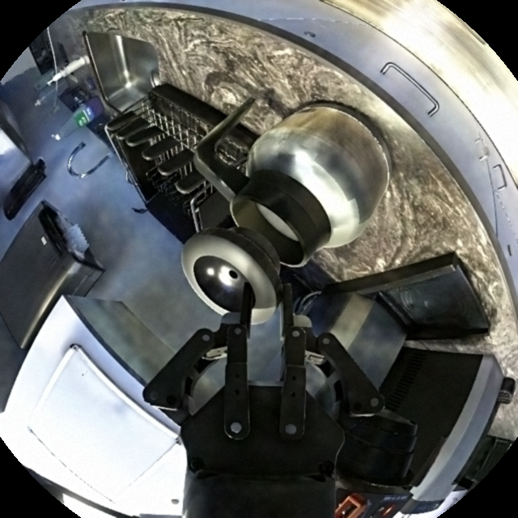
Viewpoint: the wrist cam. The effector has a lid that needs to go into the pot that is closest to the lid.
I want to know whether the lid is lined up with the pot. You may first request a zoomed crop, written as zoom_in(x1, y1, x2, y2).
zoom_in(190, 100, 390, 300)
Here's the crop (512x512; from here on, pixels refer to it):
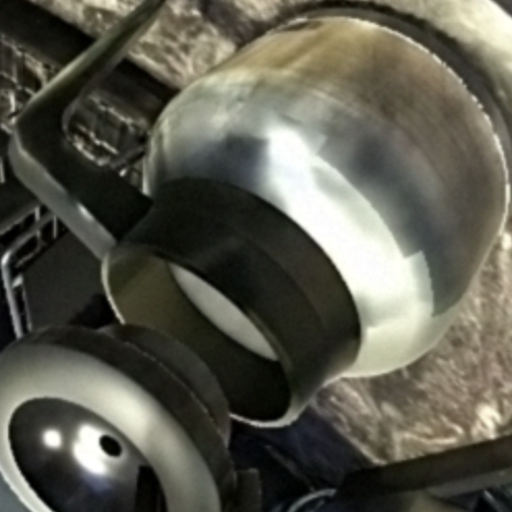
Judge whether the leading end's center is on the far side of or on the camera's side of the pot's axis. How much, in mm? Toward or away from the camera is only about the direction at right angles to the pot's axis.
12.8 mm to the camera's side
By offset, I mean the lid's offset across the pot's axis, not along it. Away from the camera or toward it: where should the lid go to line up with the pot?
Away from it
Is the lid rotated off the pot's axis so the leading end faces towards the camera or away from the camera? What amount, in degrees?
28° away
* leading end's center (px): [148, 403]
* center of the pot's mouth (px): [193, 343]
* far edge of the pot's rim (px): [168, 372]
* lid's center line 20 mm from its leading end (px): [119, 436]
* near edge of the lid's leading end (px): [194, 351]
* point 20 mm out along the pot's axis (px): [162, 379]
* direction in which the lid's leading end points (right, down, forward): [0.45, -0.55, 0.71]
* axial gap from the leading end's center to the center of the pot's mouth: 34.6 mm
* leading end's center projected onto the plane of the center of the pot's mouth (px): [206, 337]
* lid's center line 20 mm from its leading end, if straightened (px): [111, 445]
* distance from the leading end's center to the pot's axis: 13.0 mm
